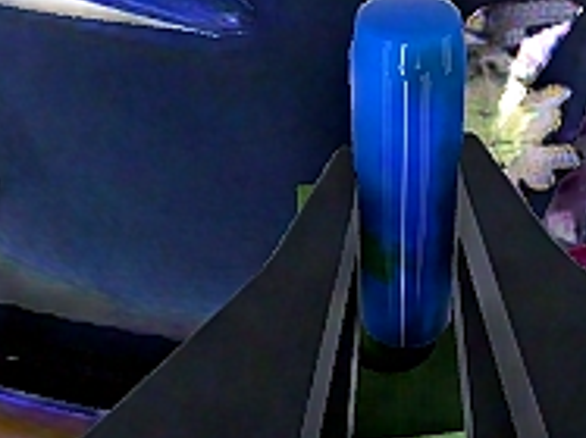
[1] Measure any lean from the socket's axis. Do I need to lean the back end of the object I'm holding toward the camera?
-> Yes.
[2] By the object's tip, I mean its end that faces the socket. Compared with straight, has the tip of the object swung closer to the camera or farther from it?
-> closer
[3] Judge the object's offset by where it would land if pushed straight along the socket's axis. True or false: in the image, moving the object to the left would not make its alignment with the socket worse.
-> True
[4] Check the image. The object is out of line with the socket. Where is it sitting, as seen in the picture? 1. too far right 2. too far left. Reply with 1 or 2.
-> 1
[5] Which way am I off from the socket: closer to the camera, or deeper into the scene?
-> Deeper into the scene.
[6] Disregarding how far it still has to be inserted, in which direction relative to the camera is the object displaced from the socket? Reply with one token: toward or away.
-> away
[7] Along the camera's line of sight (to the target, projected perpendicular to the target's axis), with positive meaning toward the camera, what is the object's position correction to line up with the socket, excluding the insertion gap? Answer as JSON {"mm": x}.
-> {"mm": 1.9}
